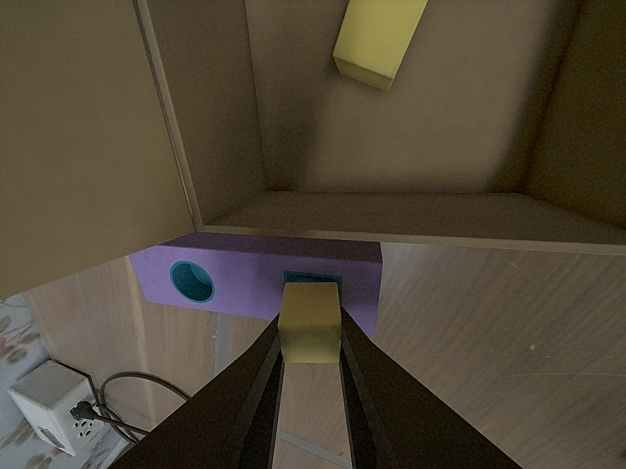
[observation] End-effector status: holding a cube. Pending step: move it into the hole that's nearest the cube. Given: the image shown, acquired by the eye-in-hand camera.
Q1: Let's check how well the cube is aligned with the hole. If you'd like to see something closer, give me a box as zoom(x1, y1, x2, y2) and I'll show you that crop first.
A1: zoom(250, 210, 390, 350)
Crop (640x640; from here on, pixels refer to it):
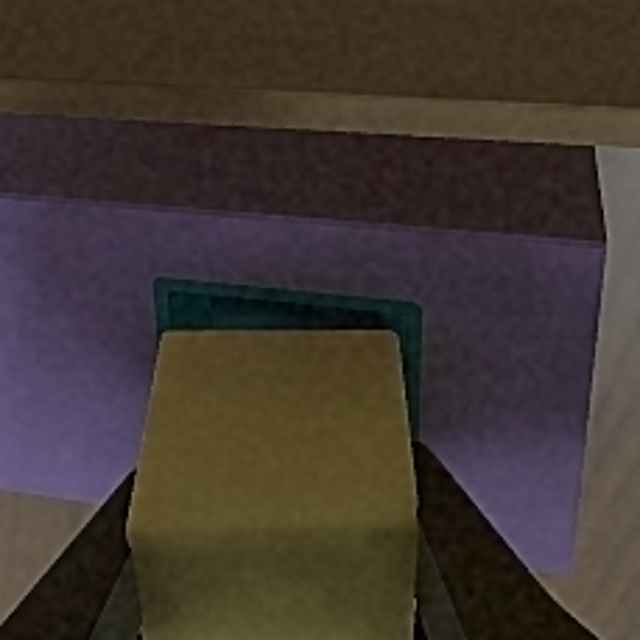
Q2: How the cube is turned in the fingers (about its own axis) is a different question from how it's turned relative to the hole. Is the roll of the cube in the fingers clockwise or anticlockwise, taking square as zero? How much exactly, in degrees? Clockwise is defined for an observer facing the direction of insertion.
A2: 0°
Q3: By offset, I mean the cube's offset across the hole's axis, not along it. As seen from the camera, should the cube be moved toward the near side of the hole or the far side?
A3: far
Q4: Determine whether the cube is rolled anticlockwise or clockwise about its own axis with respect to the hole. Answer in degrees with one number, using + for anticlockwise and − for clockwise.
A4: -2
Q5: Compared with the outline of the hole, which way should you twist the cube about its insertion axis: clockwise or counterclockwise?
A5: Twist it counterclockwise.
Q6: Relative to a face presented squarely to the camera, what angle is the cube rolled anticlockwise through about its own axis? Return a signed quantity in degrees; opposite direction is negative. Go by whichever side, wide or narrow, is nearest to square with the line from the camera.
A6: 2
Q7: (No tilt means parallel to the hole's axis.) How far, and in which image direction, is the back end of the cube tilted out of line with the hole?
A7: 13° to the right
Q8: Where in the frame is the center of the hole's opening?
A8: [287, 401]
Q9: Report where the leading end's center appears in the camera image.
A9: [281, 412]
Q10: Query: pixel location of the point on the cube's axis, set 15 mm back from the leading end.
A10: [278, 524]
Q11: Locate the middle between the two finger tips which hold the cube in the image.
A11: [279, 497]
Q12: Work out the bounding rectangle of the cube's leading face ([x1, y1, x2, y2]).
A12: [161, 326, 398, 489]
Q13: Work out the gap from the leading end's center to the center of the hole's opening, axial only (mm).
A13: 4.8
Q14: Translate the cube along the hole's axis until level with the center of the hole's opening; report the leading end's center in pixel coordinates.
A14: [290, 386]
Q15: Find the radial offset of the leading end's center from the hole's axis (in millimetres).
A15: 2.3
